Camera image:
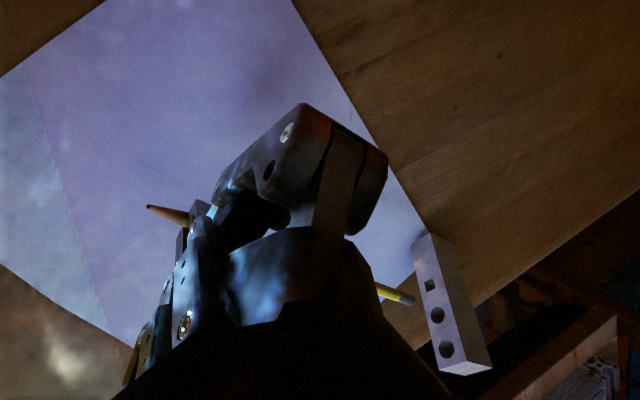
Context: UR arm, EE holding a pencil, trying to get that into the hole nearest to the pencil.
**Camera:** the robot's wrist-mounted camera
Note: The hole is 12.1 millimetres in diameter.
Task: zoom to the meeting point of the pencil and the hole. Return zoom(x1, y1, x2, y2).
zoom(350, 260, 450, 360)
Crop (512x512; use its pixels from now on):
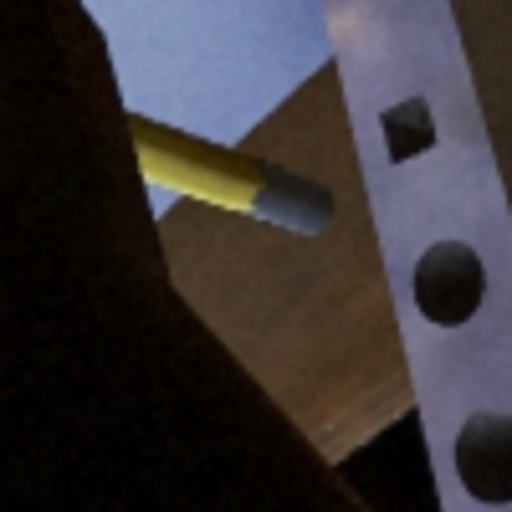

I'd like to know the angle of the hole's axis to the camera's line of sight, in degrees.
38°

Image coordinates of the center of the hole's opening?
(448, 282)

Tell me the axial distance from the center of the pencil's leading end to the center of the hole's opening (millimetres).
27 mm

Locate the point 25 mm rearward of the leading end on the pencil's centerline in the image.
(186, 163)

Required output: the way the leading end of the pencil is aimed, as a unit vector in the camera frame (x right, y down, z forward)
[0.79, 0.38, 0.49]

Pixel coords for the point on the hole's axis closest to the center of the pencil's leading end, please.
(320, 239)

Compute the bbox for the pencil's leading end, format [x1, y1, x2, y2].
[294, 182, 337, 236]

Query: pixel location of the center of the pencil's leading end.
(315, 209)

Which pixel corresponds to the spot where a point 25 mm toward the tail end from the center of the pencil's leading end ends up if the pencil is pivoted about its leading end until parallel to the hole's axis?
(184, 163)

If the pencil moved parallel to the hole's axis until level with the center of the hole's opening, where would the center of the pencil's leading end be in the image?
(442, 253)

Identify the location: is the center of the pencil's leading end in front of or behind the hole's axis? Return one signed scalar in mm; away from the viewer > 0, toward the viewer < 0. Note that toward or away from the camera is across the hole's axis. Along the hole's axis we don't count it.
2

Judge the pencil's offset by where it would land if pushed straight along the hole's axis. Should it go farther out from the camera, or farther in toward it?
Farther in toward the camera, 2 mm.

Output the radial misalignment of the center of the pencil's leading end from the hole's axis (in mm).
4 mm
